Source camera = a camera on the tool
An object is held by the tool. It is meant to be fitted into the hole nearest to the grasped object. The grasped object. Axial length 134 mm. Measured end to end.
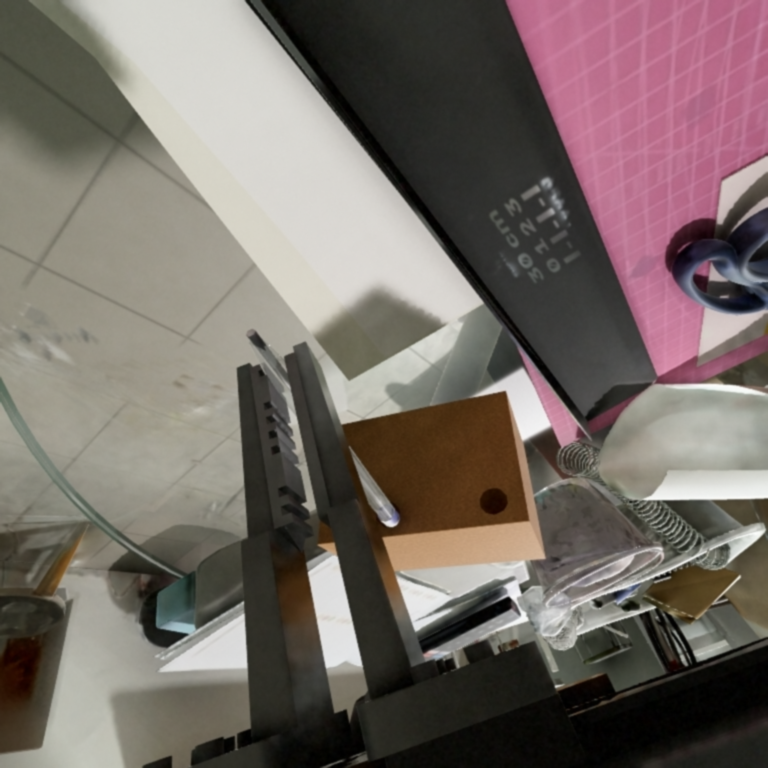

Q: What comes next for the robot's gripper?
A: Swing the object's back end 8° left, pivoting on its leading end. Shift the object 3.0 mm left and 3.1 mm up in the image. Then slide it straight in.
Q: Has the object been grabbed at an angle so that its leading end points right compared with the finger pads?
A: yes
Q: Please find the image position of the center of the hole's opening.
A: [387, 514]
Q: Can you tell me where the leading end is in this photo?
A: [391, 518]
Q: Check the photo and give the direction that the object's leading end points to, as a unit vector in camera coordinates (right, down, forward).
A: [0.26, 0.55, 0.79]
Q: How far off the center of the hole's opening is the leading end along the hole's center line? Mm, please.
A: 2.6 mm
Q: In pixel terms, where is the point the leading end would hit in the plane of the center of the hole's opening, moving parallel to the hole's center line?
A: [393, 520]
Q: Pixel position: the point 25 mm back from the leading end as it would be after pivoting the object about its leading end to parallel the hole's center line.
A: [370, 500]
